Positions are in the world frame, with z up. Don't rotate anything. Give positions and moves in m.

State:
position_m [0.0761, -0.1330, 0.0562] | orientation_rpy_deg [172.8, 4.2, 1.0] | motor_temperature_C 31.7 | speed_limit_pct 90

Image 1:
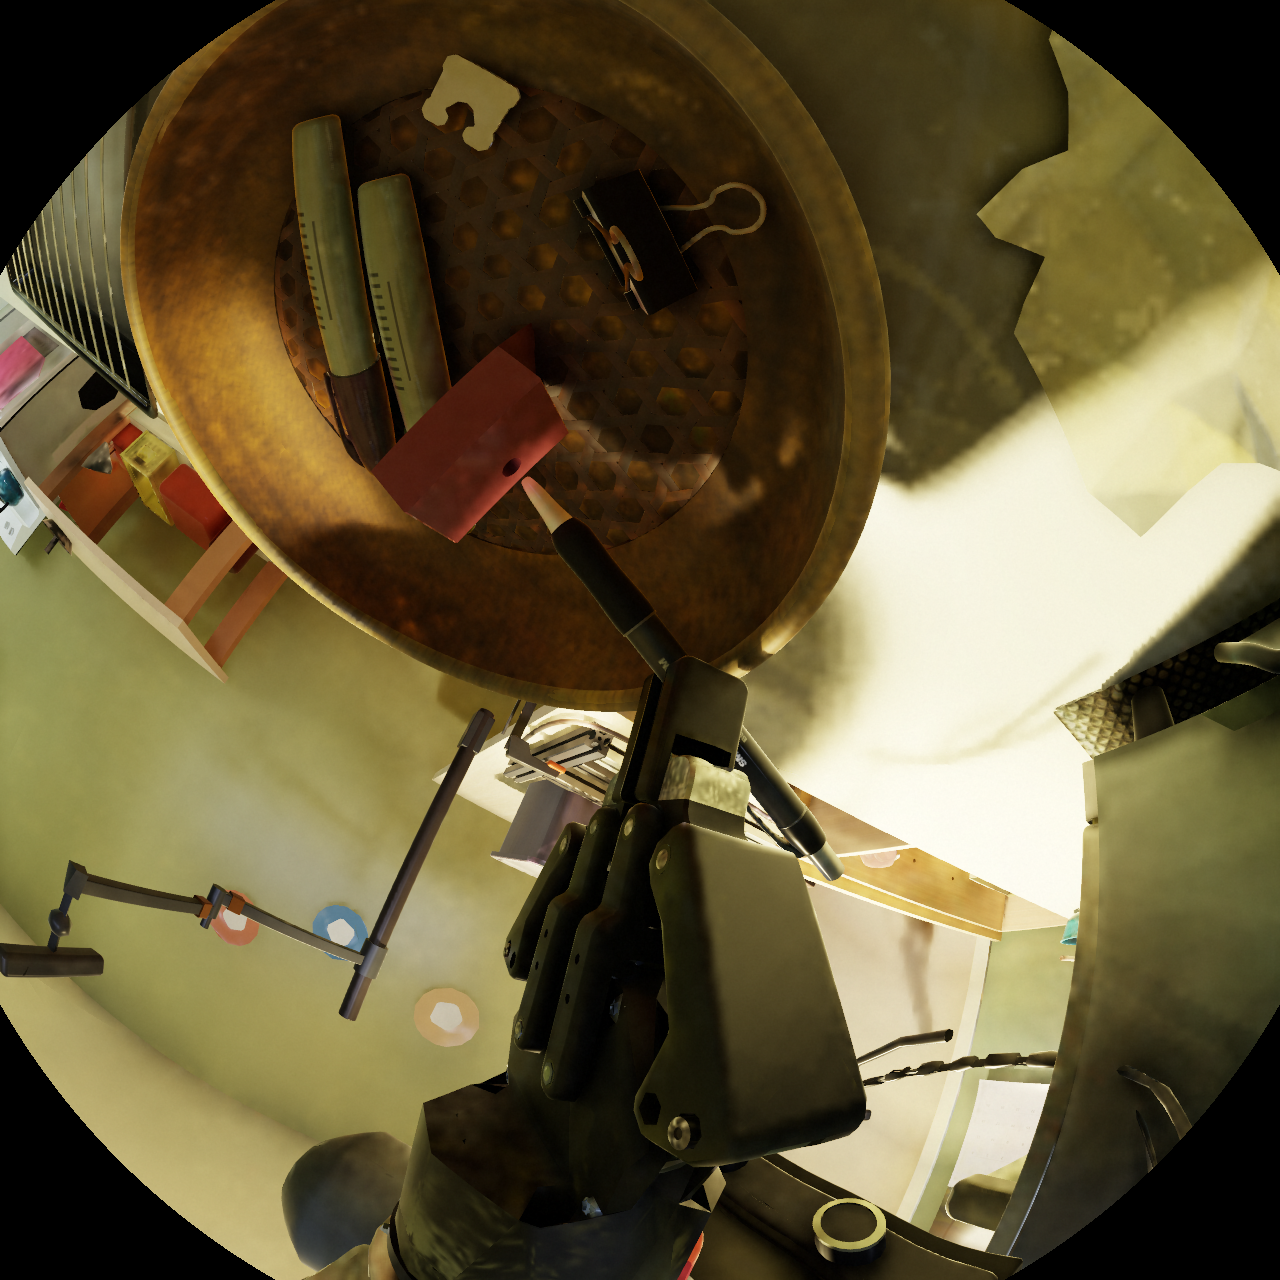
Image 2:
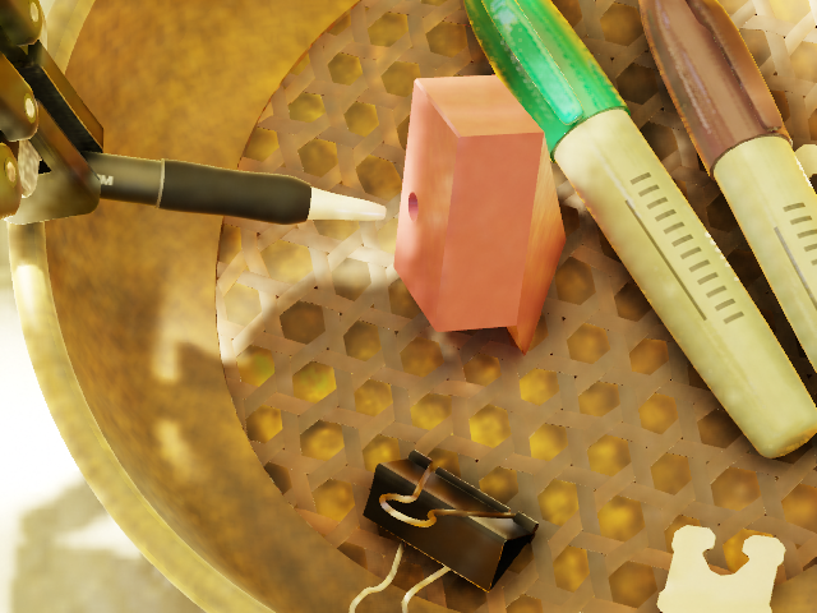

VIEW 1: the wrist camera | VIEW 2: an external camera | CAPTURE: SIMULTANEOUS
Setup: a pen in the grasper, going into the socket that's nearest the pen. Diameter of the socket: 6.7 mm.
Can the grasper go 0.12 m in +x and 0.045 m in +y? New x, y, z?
[0.1961, -0.0880, 0.0562]
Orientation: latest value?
[172.8, 4.2, 1.0]
